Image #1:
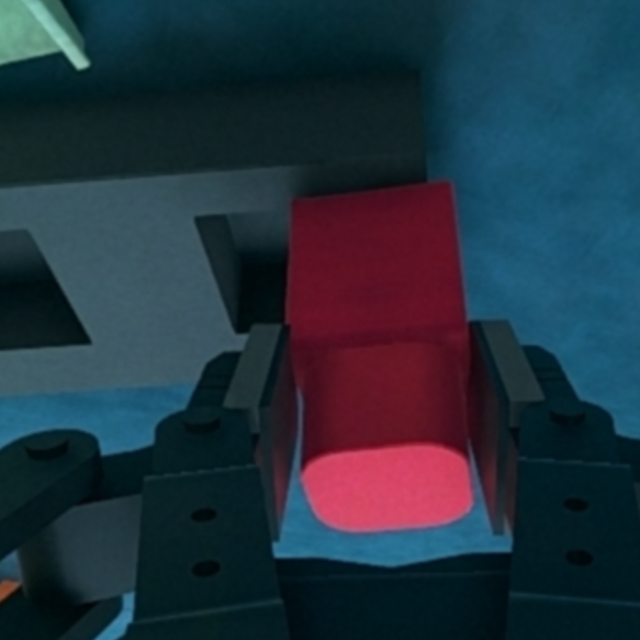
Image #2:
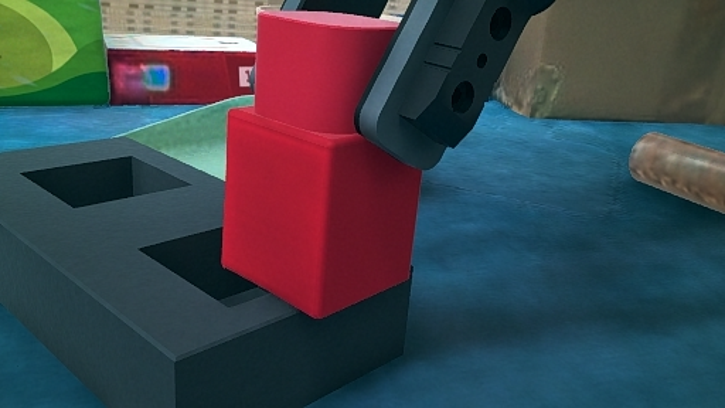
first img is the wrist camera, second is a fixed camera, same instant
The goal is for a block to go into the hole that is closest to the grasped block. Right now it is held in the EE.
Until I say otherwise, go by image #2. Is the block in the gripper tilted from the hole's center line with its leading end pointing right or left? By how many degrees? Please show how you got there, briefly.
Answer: Leading end at (317, 273)
50 mm back along its center line: (334, 57)
If it were straight, that would be at (331, 56)
The difference has a component of 3.0 px right
At about 4.78 px/mm, that's 3.0 / 4.78 = 0.6 mm
Its back end leans asin(0.6 / 50) = 1° that way, so its leading end points left
=> Left, 1 deg
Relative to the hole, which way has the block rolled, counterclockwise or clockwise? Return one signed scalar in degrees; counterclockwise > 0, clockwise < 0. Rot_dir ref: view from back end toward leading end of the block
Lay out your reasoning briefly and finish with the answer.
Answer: Across its leading end, its midline runs from (272, 251) to (367, 298)
Matched to the hole, that would run from (274, 250) to (365, 298)
So it's rolled about 2° counterclockwise
=> 2
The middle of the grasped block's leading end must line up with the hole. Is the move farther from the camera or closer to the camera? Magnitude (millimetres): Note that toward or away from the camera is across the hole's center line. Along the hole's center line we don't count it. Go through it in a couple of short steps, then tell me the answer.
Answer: Image #2: leading end at (317, 273), hole at (246, 255)
Image #1: leading end at (381, 246), hole at (301, 273)
Let g be the gap along the axis, d the offset away from image #2's camera, and s the offset to the right in image #2
s ≈ 16.9 mm
In image #2 it looks -3.8 mm out along the axis: 0.91 g + 0.41 d - 0.02 s = -3.8
In image #1 it looks 16.1 mm across the axis (right is positive): -0.87 d + 0.49 s = 16.1
Solving: g = 0.2 mm, d = -9.0 mm
=> Farther, 9.0 mm
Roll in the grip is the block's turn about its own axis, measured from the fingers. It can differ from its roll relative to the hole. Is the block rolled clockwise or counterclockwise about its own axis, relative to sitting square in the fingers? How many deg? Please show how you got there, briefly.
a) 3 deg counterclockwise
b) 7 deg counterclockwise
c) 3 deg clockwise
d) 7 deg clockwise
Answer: Across its leading end, its midline runs from (272, 251) to (367, 298)
Square in the fingers, that would run from (278, 249) to (361, 300)
So it's rolled about 7° counterclockwise
=> b
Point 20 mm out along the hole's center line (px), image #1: (297, 347)
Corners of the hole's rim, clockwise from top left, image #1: (192, 216), (380, 202), (395, 323), (234, 334)
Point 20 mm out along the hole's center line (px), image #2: (248, 177)
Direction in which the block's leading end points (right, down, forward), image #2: [-0.09, 0.94, 0.33]
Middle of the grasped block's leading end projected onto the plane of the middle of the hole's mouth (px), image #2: (317, 274)
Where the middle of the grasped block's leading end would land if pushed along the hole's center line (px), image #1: (381, 244)
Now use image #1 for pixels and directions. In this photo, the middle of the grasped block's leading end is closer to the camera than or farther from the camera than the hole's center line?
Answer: Closer
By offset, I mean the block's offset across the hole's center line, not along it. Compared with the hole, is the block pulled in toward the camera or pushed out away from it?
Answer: Pulled in
